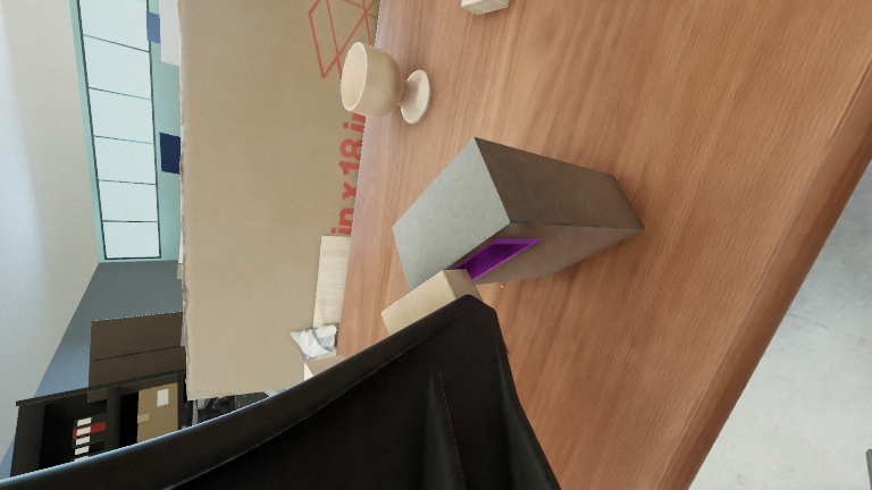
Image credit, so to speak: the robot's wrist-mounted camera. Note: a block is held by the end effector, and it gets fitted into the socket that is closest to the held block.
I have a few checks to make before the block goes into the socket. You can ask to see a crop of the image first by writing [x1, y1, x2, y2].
[240, 70, 620, 450]
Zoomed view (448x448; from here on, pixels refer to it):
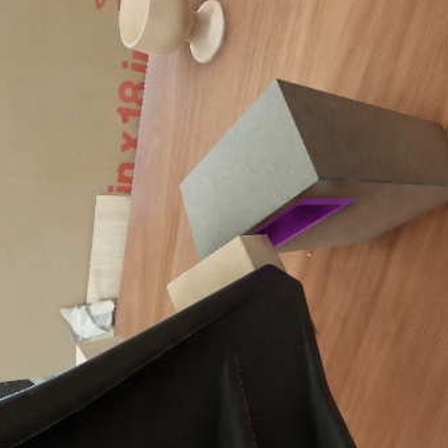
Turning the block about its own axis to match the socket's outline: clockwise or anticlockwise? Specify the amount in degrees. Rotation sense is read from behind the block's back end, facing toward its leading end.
16° anticlockwise
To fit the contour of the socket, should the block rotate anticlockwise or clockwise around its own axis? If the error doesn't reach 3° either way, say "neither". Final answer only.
Anticlockwise
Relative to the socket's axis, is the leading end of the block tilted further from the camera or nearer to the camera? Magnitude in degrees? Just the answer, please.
2° nearer
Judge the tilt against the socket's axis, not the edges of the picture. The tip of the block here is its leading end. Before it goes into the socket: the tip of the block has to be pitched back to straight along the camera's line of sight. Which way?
Away from the lens
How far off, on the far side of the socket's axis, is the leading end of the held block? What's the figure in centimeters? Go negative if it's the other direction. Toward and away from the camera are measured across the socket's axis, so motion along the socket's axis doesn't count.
-0.5
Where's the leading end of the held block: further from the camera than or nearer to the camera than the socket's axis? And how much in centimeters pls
0.5 cm nearer
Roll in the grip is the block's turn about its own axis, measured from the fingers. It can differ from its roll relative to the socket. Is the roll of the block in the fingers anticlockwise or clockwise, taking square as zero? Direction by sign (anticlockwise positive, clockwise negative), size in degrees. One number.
-6
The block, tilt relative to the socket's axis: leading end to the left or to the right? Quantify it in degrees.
8° left
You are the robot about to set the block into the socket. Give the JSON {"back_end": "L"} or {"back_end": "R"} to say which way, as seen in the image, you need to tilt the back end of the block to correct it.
{"back_end": "L"}
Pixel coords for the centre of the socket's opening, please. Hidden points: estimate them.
(282, 229)
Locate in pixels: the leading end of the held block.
(216, 259)
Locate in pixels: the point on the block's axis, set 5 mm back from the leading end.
(223, 275)
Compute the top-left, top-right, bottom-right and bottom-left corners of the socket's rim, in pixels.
(228, 252), (297, 205), (342, 204), (271, 247)
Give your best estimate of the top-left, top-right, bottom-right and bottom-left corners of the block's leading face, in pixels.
(165, 285), (237, 235), (268, 233), (199, 278)
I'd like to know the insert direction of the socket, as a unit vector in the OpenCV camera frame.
[-0.29, -0.89, 0.35]
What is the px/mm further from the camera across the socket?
0.9
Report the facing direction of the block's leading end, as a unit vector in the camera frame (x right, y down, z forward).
[-0.42, -0.85, 0.32]
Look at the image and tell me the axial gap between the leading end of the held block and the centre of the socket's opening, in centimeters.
0.3
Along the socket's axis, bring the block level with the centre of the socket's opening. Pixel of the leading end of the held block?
(213, 248)
